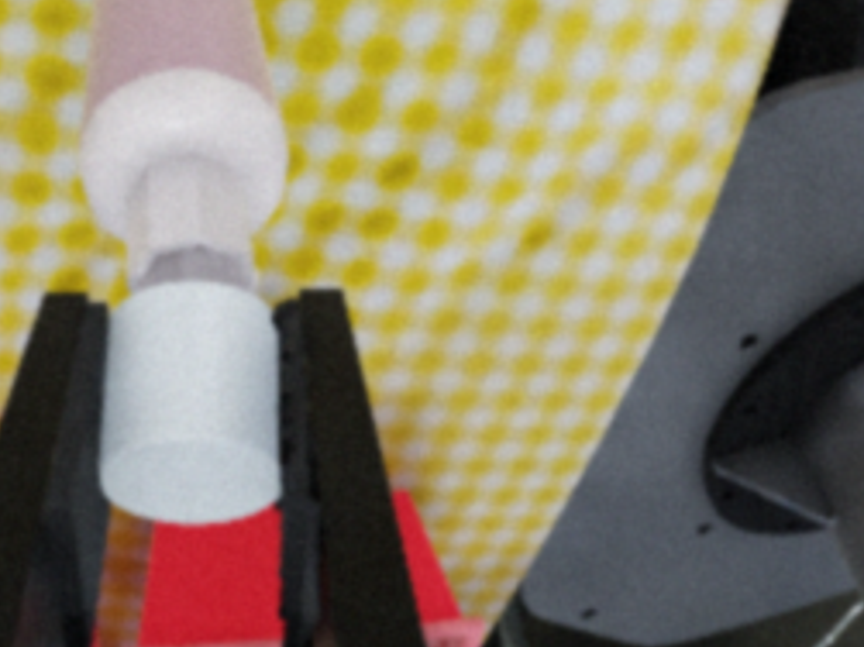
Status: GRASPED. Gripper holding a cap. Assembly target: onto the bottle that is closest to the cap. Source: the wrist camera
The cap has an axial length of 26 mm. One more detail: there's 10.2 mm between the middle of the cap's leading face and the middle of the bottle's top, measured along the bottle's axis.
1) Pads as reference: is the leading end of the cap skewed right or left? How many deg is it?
0 degrees
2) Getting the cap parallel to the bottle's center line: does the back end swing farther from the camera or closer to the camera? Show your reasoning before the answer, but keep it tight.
If it were straight, the cap would be seen about 45° from end-on
It's seen about 55° from end-on
Its back end leans 55 - 45 = 10° farther from the camera, so its leading end points closer to the camera
So: closer
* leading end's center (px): (194, 332)
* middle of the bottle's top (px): (193, 287)
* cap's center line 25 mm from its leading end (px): (192, 480)
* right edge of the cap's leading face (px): (281, 330)
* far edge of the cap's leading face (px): (198, 379)
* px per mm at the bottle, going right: 6.5
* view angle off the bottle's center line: 42 degrees
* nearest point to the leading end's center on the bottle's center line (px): (196, 332)
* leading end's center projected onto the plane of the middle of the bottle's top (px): (191, 286)
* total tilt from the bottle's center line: 11 degrees
